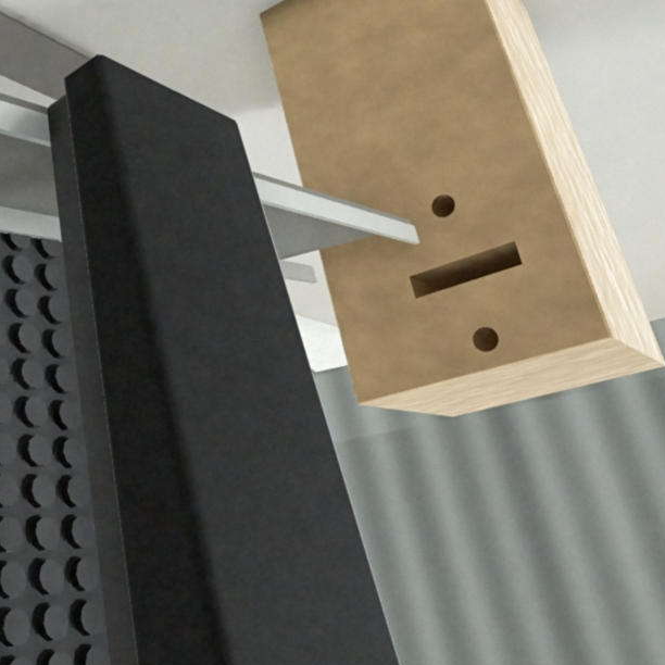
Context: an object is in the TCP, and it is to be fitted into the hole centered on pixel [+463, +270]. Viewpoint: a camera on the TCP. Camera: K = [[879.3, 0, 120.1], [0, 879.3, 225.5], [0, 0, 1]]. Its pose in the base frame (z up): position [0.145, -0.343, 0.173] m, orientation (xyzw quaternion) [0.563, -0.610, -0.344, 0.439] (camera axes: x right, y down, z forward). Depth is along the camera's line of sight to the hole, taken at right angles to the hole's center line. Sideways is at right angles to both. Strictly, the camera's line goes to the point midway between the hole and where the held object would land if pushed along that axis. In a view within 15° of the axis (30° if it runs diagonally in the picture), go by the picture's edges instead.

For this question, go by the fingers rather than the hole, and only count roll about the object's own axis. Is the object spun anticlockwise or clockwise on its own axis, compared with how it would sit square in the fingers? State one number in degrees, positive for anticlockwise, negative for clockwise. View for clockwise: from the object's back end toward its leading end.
-1
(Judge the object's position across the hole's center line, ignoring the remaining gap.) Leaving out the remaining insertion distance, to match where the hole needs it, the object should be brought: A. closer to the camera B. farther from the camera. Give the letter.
A
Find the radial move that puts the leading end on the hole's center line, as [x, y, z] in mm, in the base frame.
[4.0, -4.7, -0.6]
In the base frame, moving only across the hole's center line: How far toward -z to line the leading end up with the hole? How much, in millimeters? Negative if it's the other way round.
0.6
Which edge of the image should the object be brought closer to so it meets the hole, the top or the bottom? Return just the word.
top
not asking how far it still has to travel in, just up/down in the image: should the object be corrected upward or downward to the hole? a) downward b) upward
b
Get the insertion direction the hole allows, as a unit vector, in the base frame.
[-0.76, -0.65, 0.00]
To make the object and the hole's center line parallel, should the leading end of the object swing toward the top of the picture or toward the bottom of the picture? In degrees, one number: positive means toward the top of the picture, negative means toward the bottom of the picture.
-5
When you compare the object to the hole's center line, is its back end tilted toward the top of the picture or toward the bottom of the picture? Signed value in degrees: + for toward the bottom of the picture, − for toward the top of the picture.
5
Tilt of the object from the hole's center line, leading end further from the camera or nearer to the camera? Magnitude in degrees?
Nearer, 1°
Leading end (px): (361, 253)
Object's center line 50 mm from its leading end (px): (163, 208)
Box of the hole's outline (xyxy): [409, 241, 522, 298]
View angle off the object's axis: 28°
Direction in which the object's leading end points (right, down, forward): [0.68, 0.13, 0.72]
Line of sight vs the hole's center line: 21°
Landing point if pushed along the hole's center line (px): (432, 284)
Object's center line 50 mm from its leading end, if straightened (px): (183, 176)
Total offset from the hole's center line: 6.2 mm
